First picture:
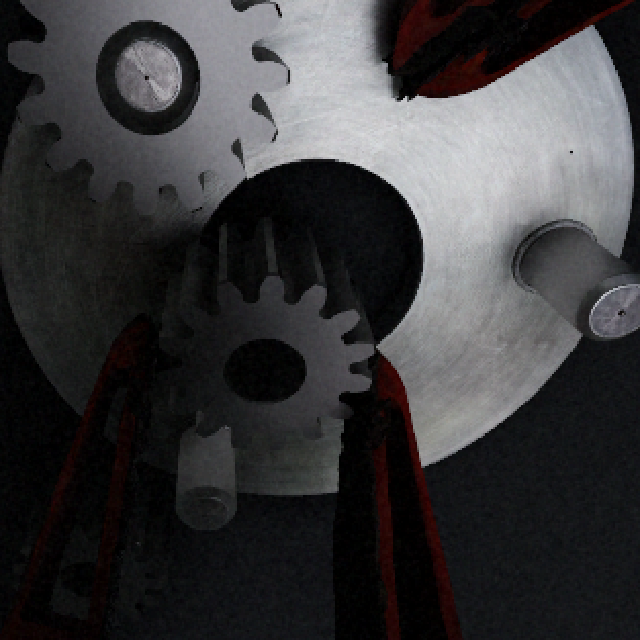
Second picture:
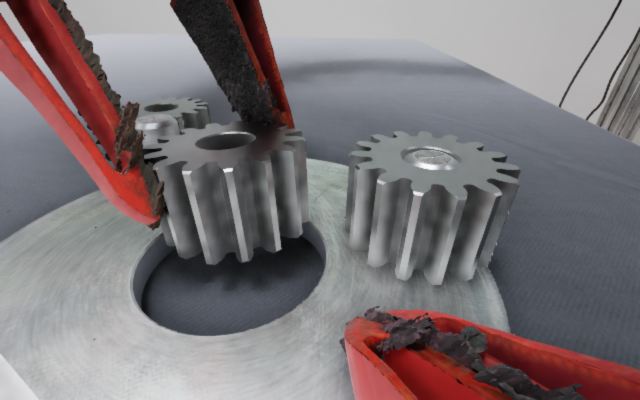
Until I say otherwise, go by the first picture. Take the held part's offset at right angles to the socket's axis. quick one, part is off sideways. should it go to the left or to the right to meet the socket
to the right
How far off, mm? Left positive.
12 mm
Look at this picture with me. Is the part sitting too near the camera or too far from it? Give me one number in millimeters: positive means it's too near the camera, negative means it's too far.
-3 mm
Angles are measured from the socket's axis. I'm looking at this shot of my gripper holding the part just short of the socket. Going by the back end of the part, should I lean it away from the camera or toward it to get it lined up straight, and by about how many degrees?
Toward the camera, 3°
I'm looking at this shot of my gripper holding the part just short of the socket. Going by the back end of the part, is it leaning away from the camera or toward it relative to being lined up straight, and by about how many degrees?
Away from the camera, 3°
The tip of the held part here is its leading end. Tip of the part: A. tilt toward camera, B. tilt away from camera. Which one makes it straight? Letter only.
B
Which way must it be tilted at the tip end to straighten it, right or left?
left
